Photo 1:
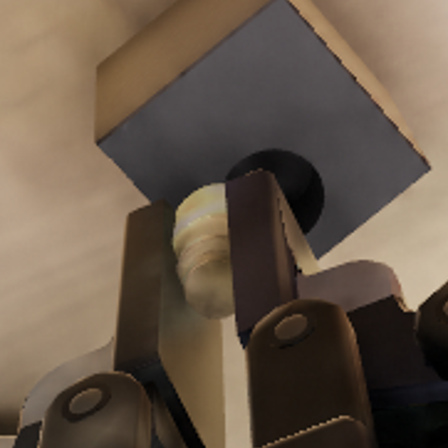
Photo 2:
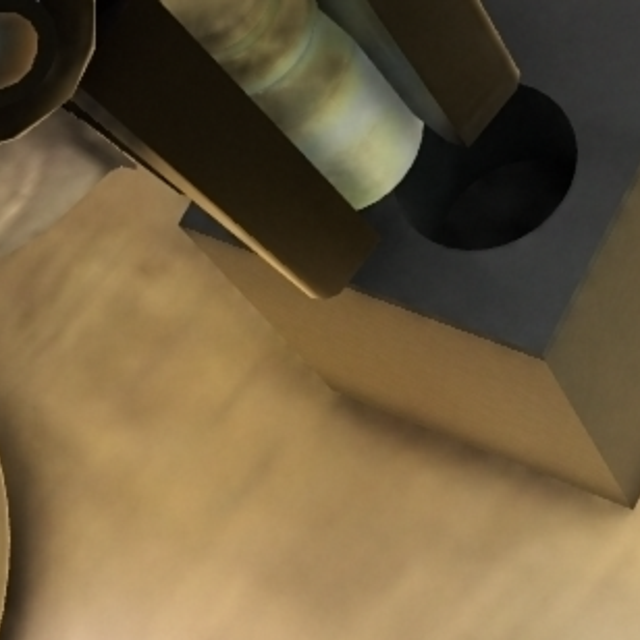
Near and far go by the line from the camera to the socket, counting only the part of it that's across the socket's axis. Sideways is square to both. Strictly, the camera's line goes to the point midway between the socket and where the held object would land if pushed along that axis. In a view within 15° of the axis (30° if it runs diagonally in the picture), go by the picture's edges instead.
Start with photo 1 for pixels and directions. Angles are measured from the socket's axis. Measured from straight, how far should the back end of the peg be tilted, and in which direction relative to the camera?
2°, away from the camera
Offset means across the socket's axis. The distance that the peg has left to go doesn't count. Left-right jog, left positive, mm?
-8.1 mm
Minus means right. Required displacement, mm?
-8.1 mm
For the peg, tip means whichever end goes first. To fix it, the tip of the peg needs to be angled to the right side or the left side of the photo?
It needs to be angled to the left side.
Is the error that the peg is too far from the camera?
No
